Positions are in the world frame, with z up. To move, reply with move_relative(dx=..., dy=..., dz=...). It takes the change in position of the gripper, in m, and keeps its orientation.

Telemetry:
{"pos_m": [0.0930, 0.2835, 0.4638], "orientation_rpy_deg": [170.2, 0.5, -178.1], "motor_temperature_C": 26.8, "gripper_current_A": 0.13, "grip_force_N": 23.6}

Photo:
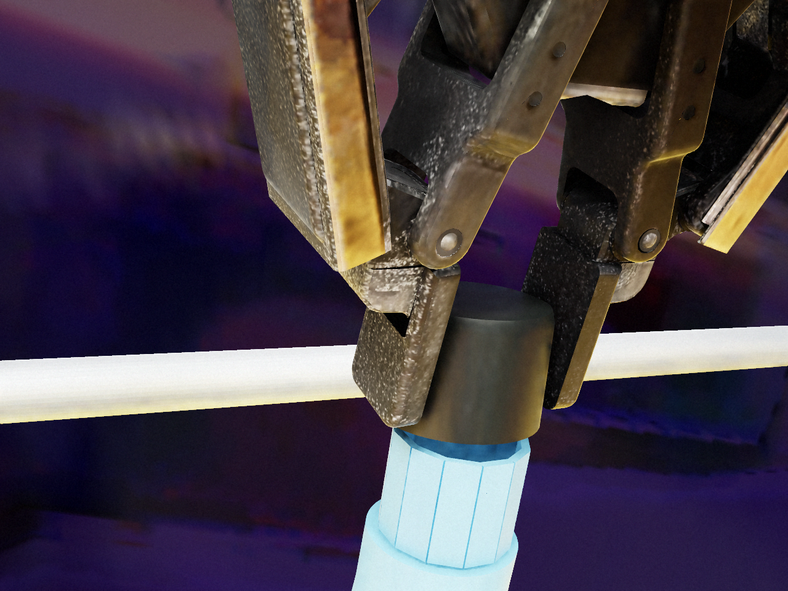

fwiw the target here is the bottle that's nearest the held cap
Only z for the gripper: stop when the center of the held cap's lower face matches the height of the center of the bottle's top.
move_relative(dx=0.0000, dy=0.0000, dz=-0.0037)
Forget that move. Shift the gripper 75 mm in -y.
move_relative(dx=0.0000, dy=-0.0750, dz=0.0000)
